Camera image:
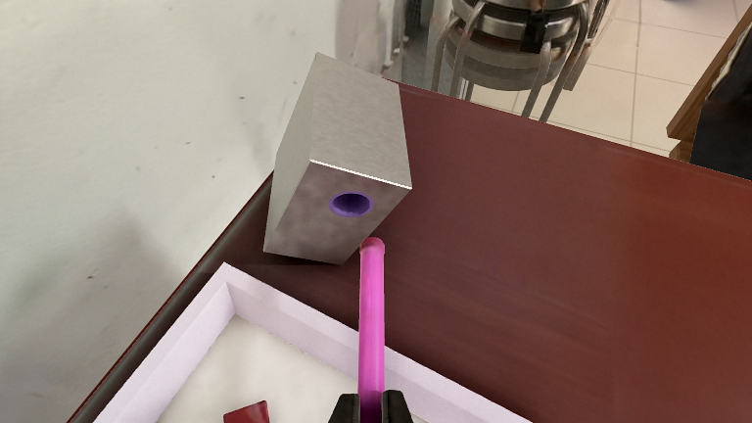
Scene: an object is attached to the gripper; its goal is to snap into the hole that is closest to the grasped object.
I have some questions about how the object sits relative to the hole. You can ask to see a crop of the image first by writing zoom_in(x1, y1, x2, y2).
zoom_in(250, 120, 450, 320)
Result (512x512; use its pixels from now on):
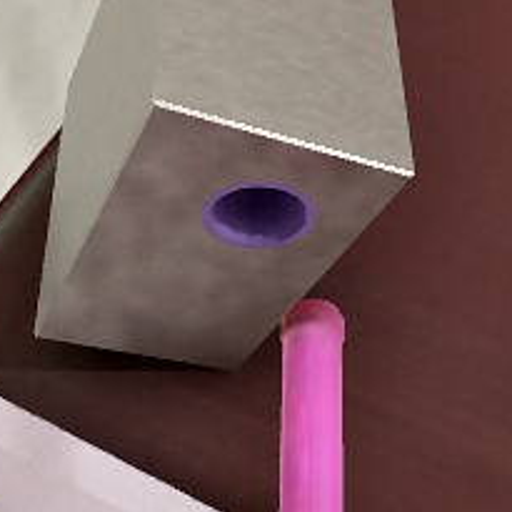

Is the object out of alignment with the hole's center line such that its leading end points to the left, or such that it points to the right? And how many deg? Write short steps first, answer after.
Leading end at (312, 309)
20 mm back along its center line: (311, 467)
If it were straight, that would be at (320, 462)
The difference has a component of 9.0 px to the left
At about 8.7 px/mm, that's 9.0 / 8.7 = 1.0 mm
Its rear end leans asin(1.0 / 20) = 3° that way, so its leading end points to the right
Final answer: Right, 3 degrees

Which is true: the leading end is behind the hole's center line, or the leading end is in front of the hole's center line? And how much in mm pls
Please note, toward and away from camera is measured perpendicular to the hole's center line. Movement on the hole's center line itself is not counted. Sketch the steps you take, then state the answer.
Leading end at (312, 309), hole at (258, 216)
Gap along the axis ≈ 16.3 mm
Pushed straight in, it lands at (307, 204)
Its miss has a component of 10.6 px toward the viewer
Scale that way ≈ 4.3 px/mm
Offset = 10.6 / 4.3 = 2.5 mm
Final answer: In front, 2.5 mm

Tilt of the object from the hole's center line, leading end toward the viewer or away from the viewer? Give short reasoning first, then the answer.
If it were straight, the object would be seen about 60° from end-on
It's seen about 65° from end-on
Its rear end leans 65 - 60 = 5° away from the viewer, so its leading end points toward the viewer
Final answer: Toward

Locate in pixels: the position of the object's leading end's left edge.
(281, 309)

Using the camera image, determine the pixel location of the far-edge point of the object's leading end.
(312, 322)

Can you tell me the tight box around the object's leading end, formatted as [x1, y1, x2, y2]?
[281, 295, 343, 322]

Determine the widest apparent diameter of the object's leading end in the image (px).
62 px

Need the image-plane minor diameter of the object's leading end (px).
26 px

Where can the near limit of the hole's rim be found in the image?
(256, 186)

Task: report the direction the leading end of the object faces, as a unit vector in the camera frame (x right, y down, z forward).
[0.00, -0.87, 0.49]

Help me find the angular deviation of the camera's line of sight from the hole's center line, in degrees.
55 degrees

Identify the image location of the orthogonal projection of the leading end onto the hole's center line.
(260, 320)
